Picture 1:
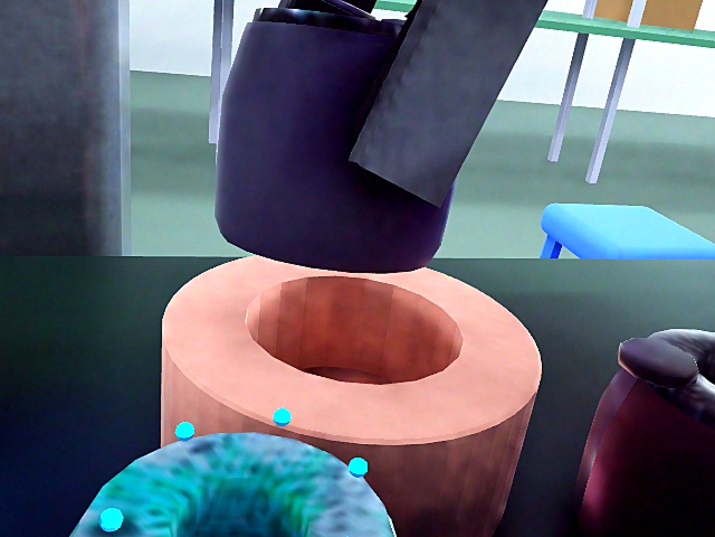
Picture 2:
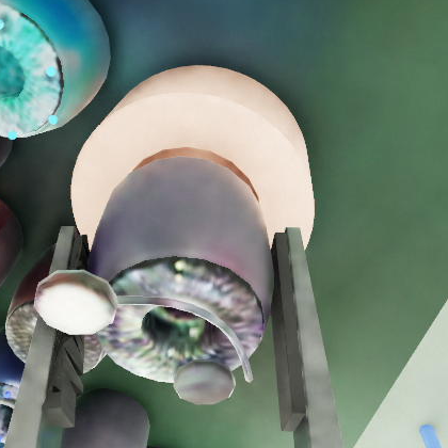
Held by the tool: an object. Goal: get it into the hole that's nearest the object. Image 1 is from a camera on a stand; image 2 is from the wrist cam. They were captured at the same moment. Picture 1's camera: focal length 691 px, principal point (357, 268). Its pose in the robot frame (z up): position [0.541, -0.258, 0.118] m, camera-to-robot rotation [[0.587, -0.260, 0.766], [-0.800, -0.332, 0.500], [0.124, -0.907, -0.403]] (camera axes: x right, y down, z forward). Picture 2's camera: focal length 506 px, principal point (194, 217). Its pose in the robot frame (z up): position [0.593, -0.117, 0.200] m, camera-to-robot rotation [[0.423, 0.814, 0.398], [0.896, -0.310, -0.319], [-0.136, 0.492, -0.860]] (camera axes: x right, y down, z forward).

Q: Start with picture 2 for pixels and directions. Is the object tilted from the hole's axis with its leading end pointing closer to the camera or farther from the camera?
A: Closer
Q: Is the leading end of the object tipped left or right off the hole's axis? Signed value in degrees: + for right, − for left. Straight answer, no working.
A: -8.4
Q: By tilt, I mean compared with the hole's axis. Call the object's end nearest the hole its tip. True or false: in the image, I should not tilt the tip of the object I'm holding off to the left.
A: True
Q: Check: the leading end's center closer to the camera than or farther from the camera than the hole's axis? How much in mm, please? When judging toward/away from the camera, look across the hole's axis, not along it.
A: Closer, 9 mm
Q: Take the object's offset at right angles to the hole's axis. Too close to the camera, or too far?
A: Too close.
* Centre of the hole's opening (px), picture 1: (355, 322)
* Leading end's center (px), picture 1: (327, 242)
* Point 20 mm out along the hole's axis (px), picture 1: (365, 246)
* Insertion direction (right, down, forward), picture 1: [-0.12, 0.91, 0.40]
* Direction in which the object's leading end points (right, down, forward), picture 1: [-0.14, 0.96, 0.26]
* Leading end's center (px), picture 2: (183, 221)
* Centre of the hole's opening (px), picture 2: (189, 214)
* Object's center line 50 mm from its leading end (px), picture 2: (177, 340)
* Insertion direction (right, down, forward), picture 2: [0.14, -0.49, 0.86]
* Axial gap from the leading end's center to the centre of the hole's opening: 21 mm
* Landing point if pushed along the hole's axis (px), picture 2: (192, 191)
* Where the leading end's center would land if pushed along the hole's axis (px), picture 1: (317, 325)
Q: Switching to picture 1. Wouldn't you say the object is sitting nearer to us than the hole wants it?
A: Yes
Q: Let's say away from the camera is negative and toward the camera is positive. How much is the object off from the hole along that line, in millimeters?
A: +4 mm
